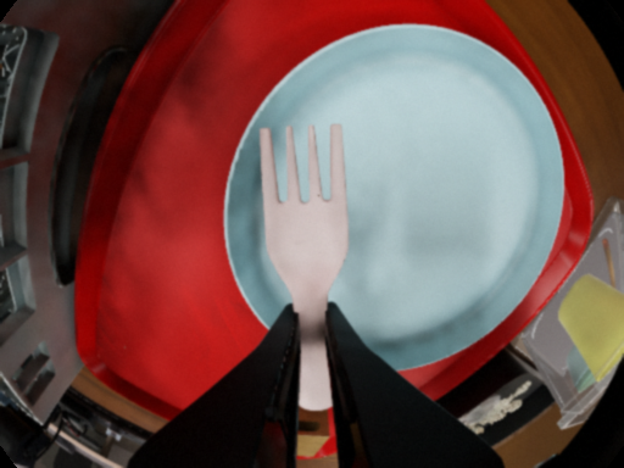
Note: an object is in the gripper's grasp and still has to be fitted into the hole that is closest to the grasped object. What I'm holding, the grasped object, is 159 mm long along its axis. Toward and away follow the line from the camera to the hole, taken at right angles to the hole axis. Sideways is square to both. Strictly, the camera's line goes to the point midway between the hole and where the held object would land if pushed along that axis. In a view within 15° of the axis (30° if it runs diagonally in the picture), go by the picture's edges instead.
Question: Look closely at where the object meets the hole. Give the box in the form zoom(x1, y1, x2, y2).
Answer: zoom(280, 308, 440, 468)
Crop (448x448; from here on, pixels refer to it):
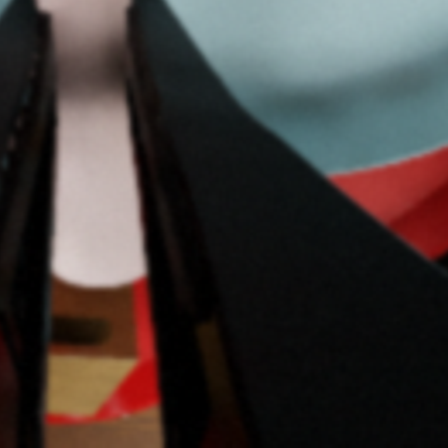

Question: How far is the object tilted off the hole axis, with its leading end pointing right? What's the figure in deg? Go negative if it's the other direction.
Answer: 11

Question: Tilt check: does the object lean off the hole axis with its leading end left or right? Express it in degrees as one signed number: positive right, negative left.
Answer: 11

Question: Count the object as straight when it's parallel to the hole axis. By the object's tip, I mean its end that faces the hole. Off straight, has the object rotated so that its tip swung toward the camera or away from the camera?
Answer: Away from the camera

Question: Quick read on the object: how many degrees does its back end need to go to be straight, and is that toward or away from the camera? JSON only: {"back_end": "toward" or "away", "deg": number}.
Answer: {"back_end": "away", "deg": 11}

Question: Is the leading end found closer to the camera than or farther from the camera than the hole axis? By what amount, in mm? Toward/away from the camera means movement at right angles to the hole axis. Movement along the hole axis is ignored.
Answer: 5.3 mm farther

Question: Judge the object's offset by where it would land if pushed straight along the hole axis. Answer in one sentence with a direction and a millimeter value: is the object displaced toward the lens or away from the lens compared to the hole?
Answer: It is displaced 5.3 mm away from the lens.

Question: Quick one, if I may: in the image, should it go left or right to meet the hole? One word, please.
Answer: left

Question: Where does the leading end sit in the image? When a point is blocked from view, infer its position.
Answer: (103, 281)

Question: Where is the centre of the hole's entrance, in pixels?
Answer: (61, 330)

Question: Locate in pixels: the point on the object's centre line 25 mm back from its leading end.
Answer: (100, 236)

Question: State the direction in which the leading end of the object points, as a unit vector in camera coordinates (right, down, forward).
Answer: [0.04, 0.87, 0.49]

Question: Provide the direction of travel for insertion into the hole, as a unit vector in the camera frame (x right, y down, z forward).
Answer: [-0.21, 0.89, 0.40]

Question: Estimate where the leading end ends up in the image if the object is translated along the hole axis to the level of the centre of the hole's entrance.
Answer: (82, 320)

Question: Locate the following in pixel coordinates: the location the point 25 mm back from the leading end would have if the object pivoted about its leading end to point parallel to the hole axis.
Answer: (131, 228)
